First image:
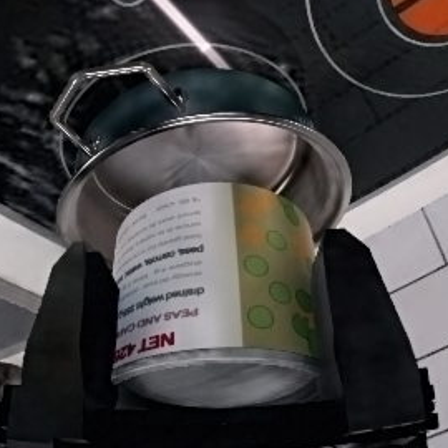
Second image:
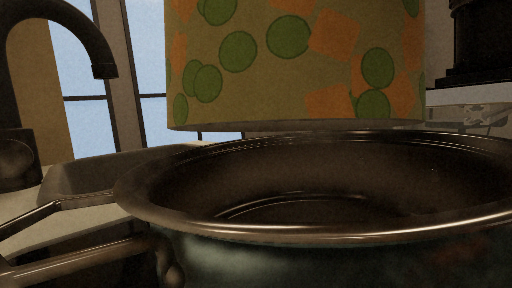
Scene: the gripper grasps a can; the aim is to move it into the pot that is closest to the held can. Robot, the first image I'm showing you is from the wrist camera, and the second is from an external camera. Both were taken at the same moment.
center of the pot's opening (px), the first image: [207, 225]
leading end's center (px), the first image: [214, 249]
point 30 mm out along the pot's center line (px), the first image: [220, 305]
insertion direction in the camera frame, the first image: [-0.06, -0.70, 0.71]
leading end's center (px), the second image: [288, 128]
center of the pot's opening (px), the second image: [305, 149]
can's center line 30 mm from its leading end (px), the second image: [286, 22]
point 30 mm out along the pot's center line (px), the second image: [298, 43]
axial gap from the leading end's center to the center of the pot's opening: 6.6 mm
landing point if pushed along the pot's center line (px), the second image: [289, 151]
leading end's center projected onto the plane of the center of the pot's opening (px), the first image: [211, 232]

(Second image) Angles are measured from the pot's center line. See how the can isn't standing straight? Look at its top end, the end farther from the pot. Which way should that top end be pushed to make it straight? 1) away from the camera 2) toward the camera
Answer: 2

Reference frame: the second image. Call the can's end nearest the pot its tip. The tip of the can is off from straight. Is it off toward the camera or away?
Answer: toward

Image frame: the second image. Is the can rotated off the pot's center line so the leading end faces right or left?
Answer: left

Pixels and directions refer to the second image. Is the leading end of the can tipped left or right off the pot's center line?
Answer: left

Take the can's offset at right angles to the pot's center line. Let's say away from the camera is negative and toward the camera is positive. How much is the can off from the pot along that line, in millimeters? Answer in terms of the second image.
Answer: +2.2 mm

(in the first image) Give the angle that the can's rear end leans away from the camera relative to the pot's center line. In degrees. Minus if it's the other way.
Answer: -5

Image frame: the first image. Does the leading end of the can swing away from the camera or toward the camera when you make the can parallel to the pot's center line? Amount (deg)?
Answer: toward, 5°
